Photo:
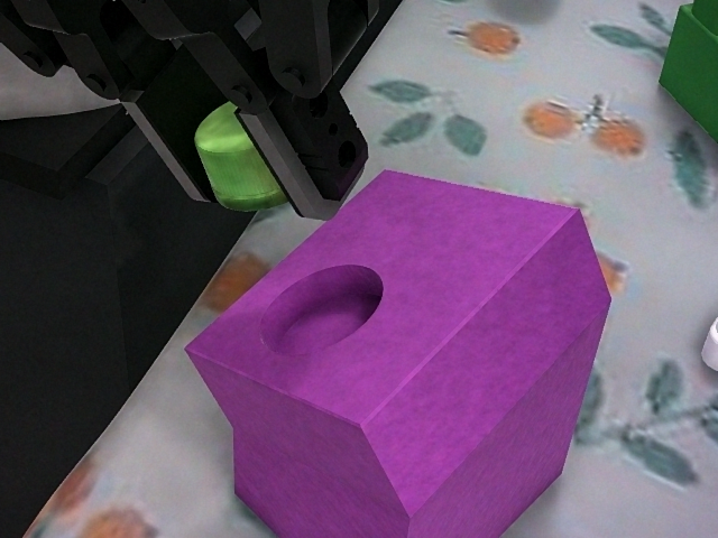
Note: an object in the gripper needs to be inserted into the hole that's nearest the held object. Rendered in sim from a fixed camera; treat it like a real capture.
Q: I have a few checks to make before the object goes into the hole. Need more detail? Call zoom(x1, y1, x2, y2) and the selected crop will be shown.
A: zoom(160, 60, 520, 420)
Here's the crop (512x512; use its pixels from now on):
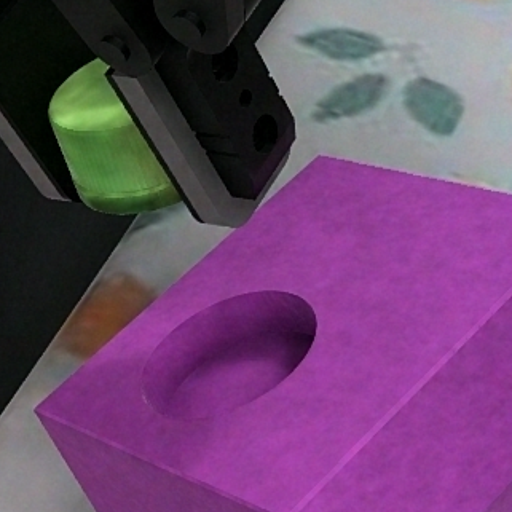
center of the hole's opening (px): [227, 352]
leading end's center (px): [161, 163]
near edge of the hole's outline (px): [252, 401]
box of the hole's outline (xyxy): [140, 290, 316, 418]
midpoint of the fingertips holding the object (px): [154, 150]
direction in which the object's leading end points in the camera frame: [0.28, 0.78, 0.56]
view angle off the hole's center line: 57°
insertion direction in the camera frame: [0.37, 0.76, 0.53]
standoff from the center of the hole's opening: 33 mm
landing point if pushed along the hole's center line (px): [234, 308]
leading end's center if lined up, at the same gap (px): [150, 205]
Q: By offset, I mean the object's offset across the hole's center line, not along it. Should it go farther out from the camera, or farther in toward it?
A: Farther in toward the camera, 12 mm.
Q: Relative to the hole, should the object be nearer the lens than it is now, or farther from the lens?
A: Nearer
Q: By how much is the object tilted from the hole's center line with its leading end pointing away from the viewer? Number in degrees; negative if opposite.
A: 2
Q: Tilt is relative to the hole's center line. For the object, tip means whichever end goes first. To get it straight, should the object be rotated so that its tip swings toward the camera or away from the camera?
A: Toward the camera
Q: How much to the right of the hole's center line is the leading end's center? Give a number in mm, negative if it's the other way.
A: 5
